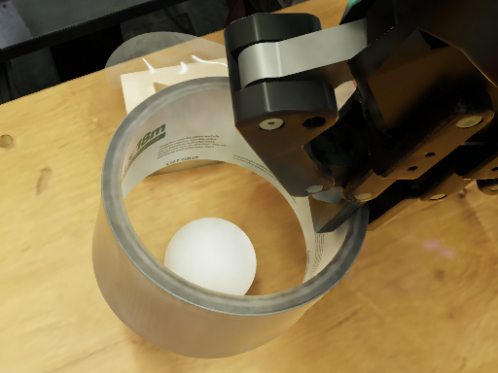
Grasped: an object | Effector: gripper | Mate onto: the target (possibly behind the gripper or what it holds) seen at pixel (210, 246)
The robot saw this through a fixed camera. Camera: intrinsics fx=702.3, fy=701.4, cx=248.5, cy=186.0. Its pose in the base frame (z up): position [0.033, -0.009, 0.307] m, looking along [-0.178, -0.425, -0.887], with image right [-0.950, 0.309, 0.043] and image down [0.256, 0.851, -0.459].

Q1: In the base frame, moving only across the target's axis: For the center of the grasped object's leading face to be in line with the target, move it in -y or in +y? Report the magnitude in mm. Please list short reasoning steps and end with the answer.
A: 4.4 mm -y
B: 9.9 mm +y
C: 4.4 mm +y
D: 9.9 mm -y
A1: Move right ≈ 0.2 mm, along [-0.96, 0.27, 0.00]
Move away from the camera ≈ 4.6 mm, along [-0.27, -0.96, 0.00]
y: 0.2 × 0.27 + 4.6 × -0.96 = -4.4 mm
Final answer: A
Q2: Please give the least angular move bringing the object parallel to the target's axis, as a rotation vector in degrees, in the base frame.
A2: [1, 12, 0]
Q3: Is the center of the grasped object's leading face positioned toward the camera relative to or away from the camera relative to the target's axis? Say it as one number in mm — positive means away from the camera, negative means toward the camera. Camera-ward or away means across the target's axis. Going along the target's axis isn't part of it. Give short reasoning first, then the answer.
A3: Lower end at (209,243), target at (210,246)
Gap along the axis ≈ 14.3 mm
Pushed straight on, it lands at (209,256)
Its miss has a component of 10.5 px toward the camera
Scale that way ≈ 2.28 px/mm
Offset = 10.5 / 2.28 = 4.6 mm
Final answer: -4.6
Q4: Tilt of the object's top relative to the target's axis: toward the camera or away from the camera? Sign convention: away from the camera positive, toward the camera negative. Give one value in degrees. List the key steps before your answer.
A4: Lower end at (209,243)
30 mm back along its center line: (226,207)
If it were straight, that would be at (208,210)
The difference has a component of 3.4 px away from the camera
At about 2.57 px/mm, that's 3.4 / 2.57 = 1.3 mm
Its top leans asin(1.3 / 30) = 2° that way, so its lower end points toward the camera
Final answer: 2
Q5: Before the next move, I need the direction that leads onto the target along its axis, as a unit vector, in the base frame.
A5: [0.00, 0.00, -1.00]
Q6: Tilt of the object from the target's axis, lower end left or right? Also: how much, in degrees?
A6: left, 12°
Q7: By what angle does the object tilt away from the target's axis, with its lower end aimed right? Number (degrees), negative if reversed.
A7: -12
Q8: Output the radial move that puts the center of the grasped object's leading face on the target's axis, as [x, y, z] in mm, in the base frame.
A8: [-1.5, -4.4, 0.0]
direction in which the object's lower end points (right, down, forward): [-0.24, 0.49, 0.84]
